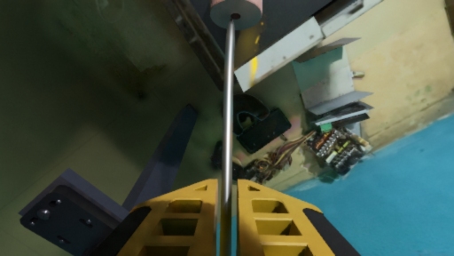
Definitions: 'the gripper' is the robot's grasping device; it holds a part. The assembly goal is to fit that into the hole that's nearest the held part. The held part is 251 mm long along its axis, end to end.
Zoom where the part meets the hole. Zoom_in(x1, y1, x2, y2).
zoom_in(170, 0, 270, 100)
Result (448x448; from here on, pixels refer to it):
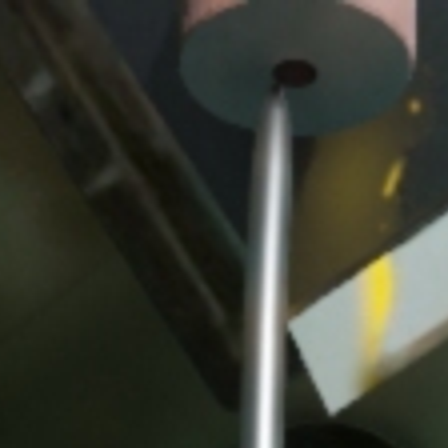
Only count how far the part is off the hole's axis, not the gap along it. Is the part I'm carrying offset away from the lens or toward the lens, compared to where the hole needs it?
It's offset toward the lens.
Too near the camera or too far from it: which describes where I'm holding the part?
Too near the camera.
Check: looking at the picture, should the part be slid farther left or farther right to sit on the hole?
Farther right
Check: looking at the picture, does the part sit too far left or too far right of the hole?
Too far left
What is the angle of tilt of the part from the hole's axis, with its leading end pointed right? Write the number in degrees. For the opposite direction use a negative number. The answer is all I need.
-1
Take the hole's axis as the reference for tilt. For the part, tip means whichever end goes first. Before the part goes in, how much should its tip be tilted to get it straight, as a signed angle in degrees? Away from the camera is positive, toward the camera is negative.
-12°
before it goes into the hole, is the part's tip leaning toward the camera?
no
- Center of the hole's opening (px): (294, 74)
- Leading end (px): (275, 87)
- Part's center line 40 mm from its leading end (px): (268, 372)
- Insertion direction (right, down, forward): [0.04, -1.00, 0.07]
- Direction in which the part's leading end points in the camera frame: [0.03, -0.96, 0.28]
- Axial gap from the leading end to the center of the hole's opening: 0.0028 m
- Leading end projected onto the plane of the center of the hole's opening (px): (276, 65)
